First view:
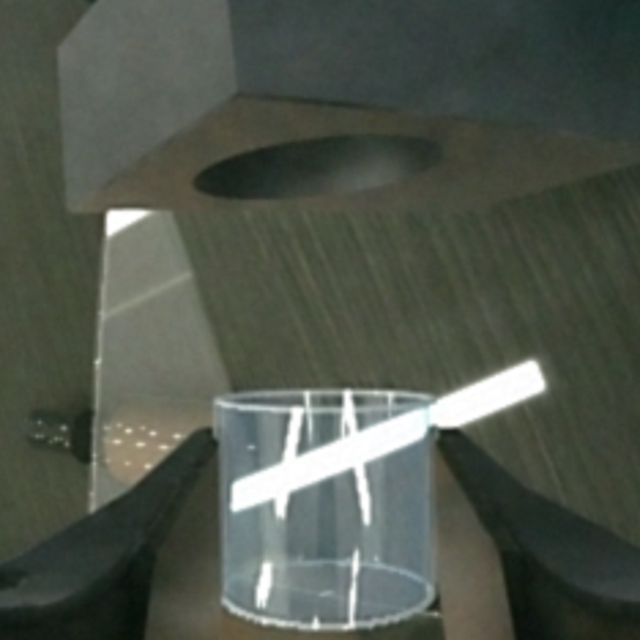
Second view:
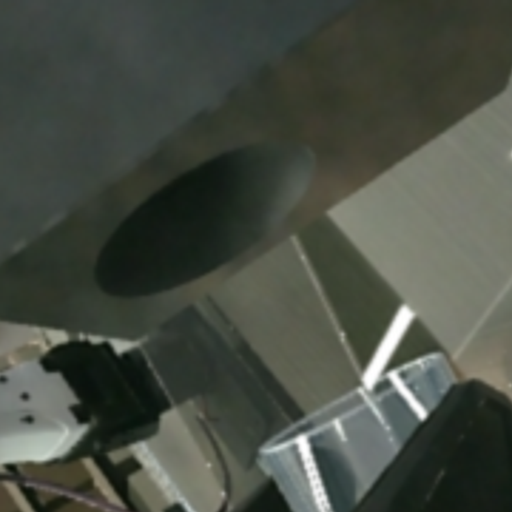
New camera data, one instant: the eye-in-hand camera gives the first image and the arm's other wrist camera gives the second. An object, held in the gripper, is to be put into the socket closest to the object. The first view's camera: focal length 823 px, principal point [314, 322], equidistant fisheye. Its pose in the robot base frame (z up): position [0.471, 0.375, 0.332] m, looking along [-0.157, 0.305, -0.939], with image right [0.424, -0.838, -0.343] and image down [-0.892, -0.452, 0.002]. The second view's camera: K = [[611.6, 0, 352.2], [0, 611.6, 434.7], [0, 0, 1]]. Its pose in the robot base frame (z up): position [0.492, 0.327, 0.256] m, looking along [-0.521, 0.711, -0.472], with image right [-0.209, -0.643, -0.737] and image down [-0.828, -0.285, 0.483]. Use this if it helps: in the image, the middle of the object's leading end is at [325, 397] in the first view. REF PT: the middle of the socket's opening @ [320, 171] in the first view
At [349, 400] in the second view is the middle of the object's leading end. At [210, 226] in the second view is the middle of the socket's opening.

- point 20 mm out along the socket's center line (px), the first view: [335, 293]

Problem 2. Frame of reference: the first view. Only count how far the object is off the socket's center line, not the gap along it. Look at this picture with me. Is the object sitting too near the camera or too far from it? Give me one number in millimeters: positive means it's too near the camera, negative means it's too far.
-10.5 mm
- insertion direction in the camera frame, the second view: [-0.53, -0.84, -0.03]
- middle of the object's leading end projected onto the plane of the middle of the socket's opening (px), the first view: [300, 186]

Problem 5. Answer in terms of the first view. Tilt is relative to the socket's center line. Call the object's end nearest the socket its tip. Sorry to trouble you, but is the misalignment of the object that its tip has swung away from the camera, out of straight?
No

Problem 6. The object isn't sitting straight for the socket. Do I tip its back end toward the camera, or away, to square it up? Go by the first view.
Toward

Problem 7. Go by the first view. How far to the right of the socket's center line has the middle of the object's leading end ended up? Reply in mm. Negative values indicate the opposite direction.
-3.7

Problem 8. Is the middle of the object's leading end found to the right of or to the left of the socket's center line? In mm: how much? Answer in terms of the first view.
left, 3.7 mm
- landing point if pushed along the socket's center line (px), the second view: [242, 231]
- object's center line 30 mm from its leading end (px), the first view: [326, 566]
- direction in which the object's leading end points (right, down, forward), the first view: [0.00, -1.00, 0.01]
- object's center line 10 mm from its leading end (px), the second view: [374, 447]

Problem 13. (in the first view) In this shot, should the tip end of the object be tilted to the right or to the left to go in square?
It should be tilted to the left.

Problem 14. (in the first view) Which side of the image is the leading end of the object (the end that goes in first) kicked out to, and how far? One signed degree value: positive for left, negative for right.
-6.7°
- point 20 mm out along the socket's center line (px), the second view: [274, 328]
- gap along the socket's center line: 36.8 mm

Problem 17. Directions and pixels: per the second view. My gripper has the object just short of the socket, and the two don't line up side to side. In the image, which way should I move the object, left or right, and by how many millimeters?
Left, 4.3 mm

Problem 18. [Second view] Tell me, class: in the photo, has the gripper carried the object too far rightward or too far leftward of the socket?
It has carried it too far rightward.

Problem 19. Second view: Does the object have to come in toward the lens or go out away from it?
in

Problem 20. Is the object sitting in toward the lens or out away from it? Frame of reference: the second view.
out
